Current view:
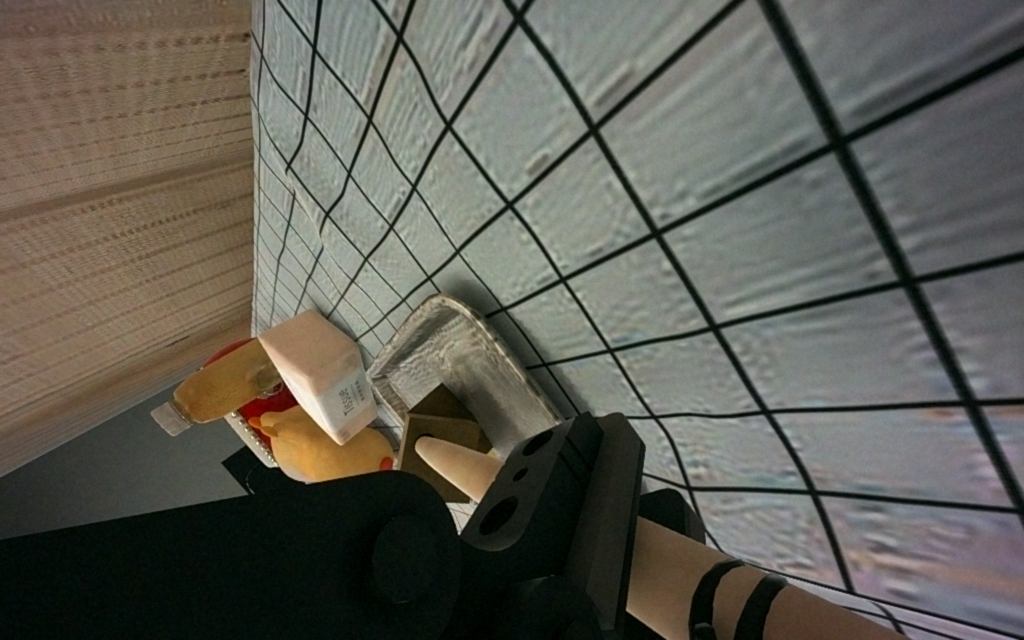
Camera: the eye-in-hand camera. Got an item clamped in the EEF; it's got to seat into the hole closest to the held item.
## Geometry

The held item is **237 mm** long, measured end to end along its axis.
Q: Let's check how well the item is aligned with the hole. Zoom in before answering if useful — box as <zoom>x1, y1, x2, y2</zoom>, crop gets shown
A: <zoom>370, 410, 470, 510</zoom>
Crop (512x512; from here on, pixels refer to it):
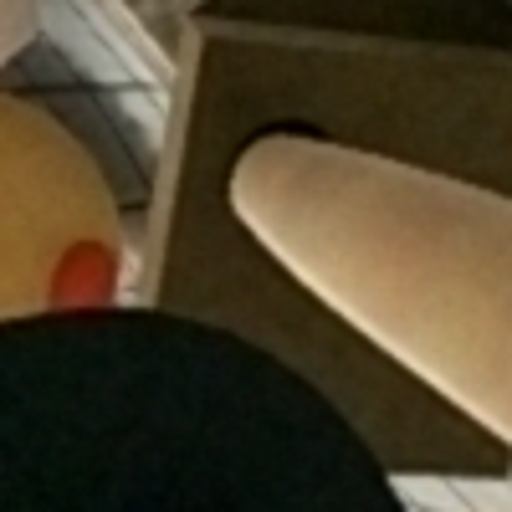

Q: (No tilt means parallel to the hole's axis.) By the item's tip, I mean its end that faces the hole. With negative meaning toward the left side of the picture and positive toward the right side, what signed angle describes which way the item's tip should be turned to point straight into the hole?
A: +4°

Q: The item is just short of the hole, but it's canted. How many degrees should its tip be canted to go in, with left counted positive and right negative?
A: -4°

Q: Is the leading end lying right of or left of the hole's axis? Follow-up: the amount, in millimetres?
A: left, 1.6 mm

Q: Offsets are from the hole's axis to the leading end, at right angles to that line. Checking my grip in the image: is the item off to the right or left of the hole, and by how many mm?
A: Left, 1.6 mm

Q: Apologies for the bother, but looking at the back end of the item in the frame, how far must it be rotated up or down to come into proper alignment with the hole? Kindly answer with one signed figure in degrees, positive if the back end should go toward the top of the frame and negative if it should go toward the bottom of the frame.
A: -3°

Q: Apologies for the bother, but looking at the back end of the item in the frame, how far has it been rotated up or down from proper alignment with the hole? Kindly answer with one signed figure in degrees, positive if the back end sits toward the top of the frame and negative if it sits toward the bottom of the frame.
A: +3°

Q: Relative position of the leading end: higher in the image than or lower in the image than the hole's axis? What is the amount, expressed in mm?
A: higher, 0.3 mm

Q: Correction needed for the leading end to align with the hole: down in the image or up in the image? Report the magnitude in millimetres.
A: down, 0.3 mm
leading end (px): (279, 182)
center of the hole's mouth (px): (290, 181)
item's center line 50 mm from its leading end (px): (357, 225)
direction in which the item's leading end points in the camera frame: [-0.37, 0.22, 0.90]
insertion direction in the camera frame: [-0.31, 0.17, 0.93]
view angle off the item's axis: 10°
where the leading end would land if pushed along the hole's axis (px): (276, 179)
